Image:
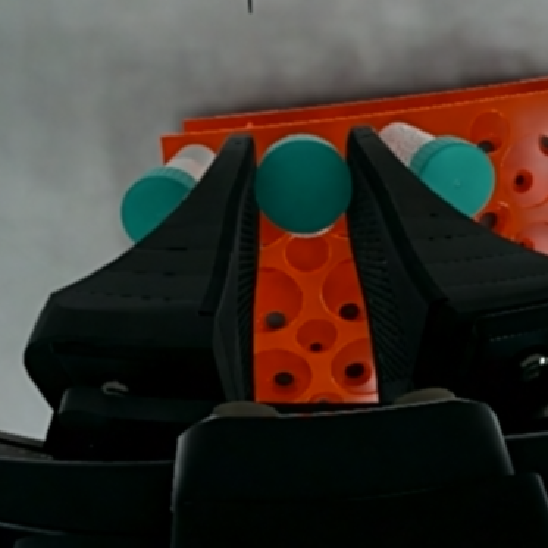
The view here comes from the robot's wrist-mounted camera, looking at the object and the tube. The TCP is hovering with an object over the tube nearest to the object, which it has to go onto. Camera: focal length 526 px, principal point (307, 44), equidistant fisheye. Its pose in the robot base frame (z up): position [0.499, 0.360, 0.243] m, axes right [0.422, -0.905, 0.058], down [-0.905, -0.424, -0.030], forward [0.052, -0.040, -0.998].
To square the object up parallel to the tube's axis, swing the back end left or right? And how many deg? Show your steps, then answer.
Leading end at (302, 180)
10 mm back along its center line: (303, 187)
If it were straight, that would be at (304, 190)
The difference has a component of 0.9 px left
At about 4.71 px/mm, that's 0.9 / 4.71 = 0.2 mm
Its back end leans asin(0.2 / 10) = 1° that way, so its leading end points right
Answer: Right, 1°
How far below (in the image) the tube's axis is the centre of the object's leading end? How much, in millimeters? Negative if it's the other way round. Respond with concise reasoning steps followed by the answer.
Leading end at (302, 180), tube at (306, 205)
Gap along the axis ≈ 4.6 mm
Pushed straight on, it lands at (301, 175)
Its miss has a component of 29.4 px toward the top of the picture
Scale that way ≈ 3.98 px/mm
Offset = 29.4 / 3.98 = 7.4 mm
Answer: -7.4
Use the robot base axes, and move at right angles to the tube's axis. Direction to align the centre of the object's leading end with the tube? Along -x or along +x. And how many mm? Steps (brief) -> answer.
Move right ≈ 1.3 mm, along [0.42, -0.91, 0.00]
Move toward the bottom of the picture ≈ 7.4 mm, along [-0.91, -0.42, 0.00]
x: 1.3 × 0.42 + 7.4 × -0.91 = -6.2 mm
Answer: -x, 6.2 mm
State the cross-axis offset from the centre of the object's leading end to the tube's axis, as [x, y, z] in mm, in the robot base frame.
[-6.1, -4.3, 0.0]
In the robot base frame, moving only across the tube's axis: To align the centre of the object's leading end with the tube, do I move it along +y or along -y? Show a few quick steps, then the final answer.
Move right ≈ 1.3 mm, along [0.42, -0.91, 0.00]
Move toward the bottom of the picture ≈ 7.4 mm, along [-0.91, -0.42, 0.00]
y: 1.3 × -0.91 + 7.4 × -0.42 = -4.3 mm
Answer: -y
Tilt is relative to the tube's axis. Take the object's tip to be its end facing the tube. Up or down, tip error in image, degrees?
Down 4°
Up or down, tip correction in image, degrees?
Up 4°
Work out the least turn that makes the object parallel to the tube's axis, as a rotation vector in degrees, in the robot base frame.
[3, -3, 0]
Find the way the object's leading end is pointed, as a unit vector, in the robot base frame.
[-0.05, -0.04, -1.00]
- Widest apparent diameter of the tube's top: 69 px
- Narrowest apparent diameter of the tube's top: 65 px
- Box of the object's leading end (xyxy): [255, 134, 348, 224]
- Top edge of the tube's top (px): (306, 171)
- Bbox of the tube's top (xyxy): [272, 171, 341, 237]
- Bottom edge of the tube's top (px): (306, 237)
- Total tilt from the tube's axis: 4°
